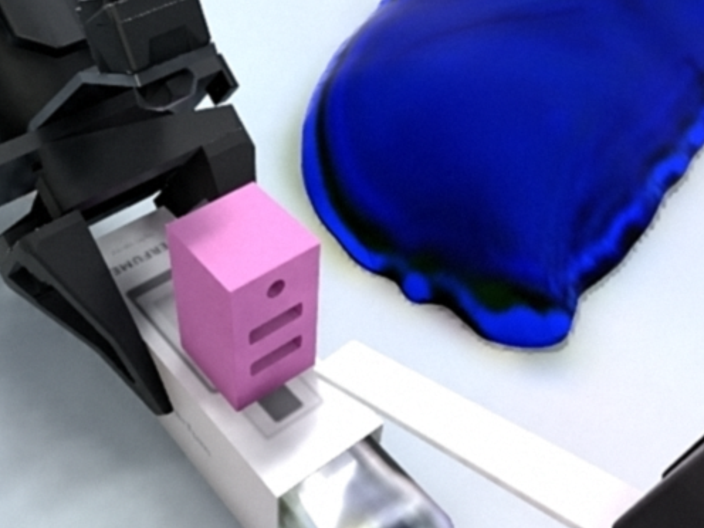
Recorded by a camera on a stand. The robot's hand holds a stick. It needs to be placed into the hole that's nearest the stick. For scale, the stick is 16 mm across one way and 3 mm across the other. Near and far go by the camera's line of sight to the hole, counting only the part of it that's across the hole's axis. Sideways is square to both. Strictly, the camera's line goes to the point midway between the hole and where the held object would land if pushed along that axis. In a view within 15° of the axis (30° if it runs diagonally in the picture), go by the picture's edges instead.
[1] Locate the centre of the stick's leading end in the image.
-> (333, 357)
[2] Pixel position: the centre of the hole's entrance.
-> (276, 323)
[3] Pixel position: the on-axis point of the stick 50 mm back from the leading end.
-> (478, 438)
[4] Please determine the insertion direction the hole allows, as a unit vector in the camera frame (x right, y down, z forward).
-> [-0.59, -0.55, 0.60]
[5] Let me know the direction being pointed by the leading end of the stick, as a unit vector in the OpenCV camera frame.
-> [-0.61, -0.26, 0.75]
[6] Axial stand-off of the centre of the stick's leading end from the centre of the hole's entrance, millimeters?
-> 19.9 mm
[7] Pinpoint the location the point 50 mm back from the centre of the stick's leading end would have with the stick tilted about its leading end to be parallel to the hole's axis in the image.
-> (465, 489)
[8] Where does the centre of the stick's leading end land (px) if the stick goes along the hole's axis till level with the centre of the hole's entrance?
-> (290, 313)
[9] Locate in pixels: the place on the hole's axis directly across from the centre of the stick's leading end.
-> (319, 368)
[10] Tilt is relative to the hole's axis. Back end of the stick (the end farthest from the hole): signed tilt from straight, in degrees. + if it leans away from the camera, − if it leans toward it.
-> -14°
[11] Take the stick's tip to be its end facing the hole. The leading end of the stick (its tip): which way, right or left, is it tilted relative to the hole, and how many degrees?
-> Left, 12°
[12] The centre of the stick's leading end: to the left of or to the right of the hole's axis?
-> Right
